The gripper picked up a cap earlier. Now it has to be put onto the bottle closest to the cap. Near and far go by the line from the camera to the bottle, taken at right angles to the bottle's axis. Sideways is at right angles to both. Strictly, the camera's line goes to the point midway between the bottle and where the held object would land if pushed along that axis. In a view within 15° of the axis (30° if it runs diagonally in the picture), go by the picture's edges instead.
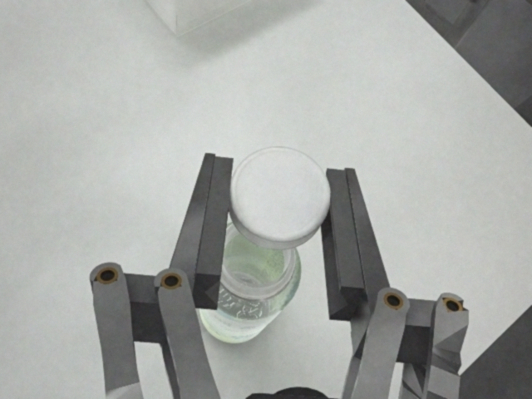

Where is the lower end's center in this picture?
[276, 202]
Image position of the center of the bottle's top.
[257, 250]
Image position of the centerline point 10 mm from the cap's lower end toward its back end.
[279, 194]
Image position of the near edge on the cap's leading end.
[259, 246]
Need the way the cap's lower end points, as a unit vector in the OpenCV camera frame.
[-0.09, 0.33, 0.94]
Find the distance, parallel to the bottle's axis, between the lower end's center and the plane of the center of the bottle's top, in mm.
32.4 mm
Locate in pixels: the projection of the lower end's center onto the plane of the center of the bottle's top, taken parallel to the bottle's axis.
[267, 226]
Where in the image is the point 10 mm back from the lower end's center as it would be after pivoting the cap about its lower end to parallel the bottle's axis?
[280, 193]
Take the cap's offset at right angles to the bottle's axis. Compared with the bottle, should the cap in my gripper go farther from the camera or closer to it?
It should go closer to the camera.
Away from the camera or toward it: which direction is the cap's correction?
Toward the camera.
